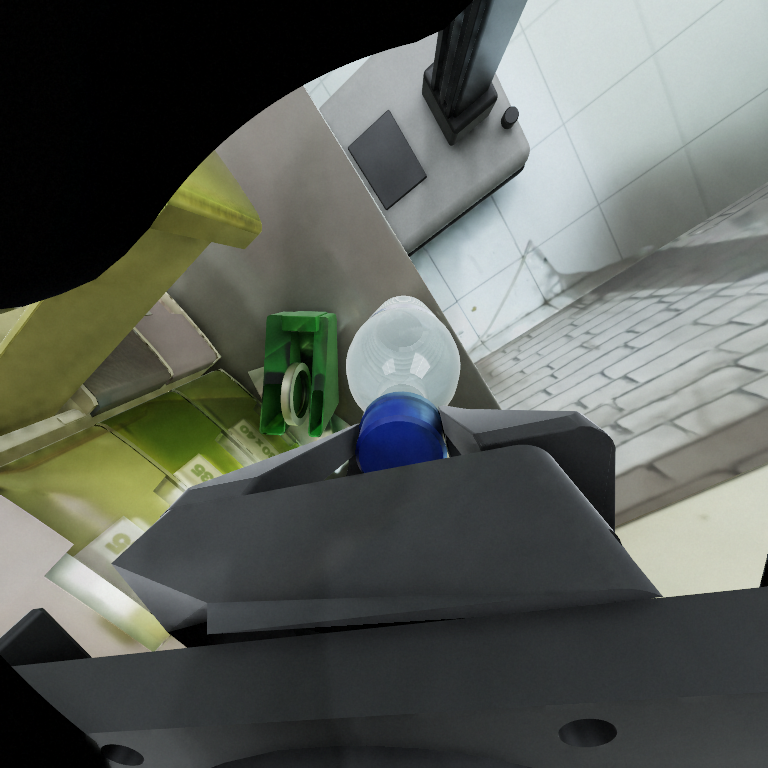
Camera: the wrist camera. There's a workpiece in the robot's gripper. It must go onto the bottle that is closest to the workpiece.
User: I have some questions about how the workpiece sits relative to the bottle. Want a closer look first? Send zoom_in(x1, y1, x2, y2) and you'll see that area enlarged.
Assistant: zoom_in(330, 350, 480, 500)
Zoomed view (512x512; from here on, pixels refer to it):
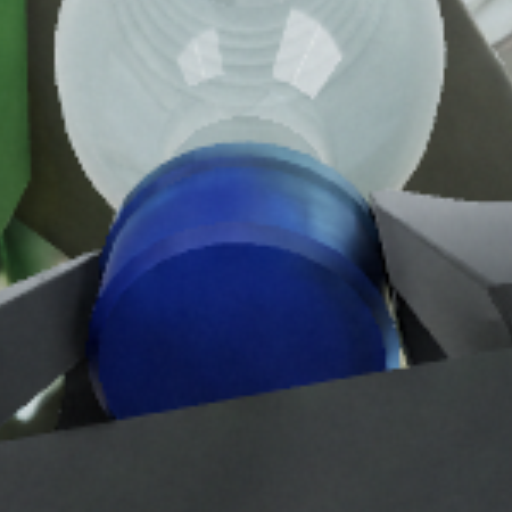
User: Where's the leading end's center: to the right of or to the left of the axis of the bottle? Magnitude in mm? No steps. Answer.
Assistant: 0 mm
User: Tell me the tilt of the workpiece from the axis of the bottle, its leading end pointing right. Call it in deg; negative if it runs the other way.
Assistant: +0.8
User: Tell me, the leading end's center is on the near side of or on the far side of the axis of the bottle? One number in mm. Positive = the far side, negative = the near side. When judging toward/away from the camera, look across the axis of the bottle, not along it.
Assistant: -3
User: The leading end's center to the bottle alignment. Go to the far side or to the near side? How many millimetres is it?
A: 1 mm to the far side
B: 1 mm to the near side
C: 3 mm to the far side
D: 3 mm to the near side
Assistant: C
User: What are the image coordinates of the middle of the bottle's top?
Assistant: (245, 196)
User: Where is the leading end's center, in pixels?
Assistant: (244, 272)
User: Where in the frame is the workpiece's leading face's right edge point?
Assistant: (389, 276)
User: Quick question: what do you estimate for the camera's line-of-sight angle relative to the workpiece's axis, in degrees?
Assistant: 30.6°
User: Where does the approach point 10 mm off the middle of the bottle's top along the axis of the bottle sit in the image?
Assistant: (245, 224)
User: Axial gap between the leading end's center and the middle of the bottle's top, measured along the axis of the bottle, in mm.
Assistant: 30 mm
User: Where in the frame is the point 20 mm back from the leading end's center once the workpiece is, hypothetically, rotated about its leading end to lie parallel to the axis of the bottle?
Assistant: (243, 364)
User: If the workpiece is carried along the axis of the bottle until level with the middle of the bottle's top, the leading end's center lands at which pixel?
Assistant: (245, 177)
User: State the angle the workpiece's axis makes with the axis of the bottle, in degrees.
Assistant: 2.2°
